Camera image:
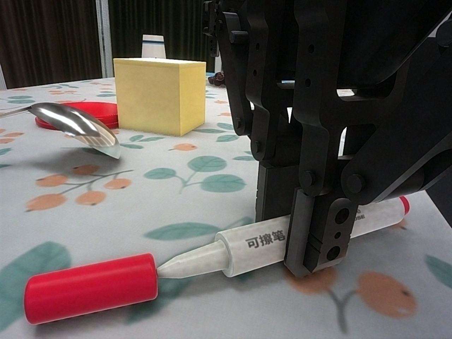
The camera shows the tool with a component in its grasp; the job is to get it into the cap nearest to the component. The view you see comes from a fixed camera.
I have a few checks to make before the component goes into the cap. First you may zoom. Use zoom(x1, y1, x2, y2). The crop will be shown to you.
zoom(120, 220, 220, 320)
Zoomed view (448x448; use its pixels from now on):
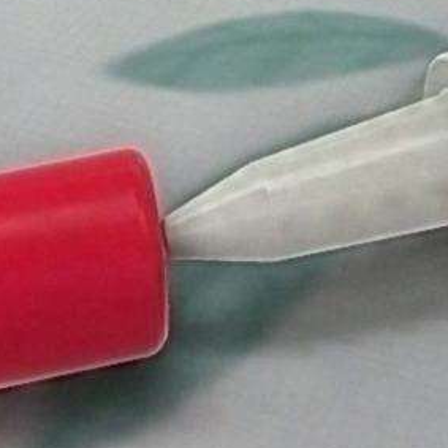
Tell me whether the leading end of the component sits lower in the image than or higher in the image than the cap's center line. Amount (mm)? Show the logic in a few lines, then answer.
Leading end at (163, 239), cap at (154, 245)
Gap along the axis ≈ 0.7 mm
Pushed straight in, it lands at (154, 241)
Its miss has a component of 4.6 px up in the image
Scale that way ≈ 13.27 px/mm
Offset = 4.6 / 13.27 = 0.3 mm
Final answer: higher, 0.3 mm
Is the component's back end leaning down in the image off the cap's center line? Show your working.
Leading end at (163, 239)
20 mm back along its center line: (397, 173)
If it were straight, that would be at (404, 189)
The difference has a component of 17.9 px up in the image
At about 12.28 px/mm, that's 17.9 / 12.28 = 1.5 mm
Its back end leans asin(1.5 / 20) = 4° that way, so its leading end points down in the image
Final answer: no
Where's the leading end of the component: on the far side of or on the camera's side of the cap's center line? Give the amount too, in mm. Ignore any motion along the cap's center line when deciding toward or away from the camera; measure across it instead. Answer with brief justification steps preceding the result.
Leading end at (163, 239), cap at (154, 245)
Gap along the axis ≈ 0.7 mm
Pushed straight in, it lands at (154, 241)
Its miss has a component of 0.3 px away from the camera
Scale that way ≈ 1.06 px/mm
Offset = 0.3 / 1.06 = 0.3 mm
Final answer: far side, 0.3 mm
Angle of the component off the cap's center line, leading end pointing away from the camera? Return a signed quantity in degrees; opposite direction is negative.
-2
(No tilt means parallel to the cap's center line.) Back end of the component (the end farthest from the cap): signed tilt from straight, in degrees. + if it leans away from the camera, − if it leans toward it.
2°
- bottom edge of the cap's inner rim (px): (165, 334)
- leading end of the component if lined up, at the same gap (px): (164, 243)
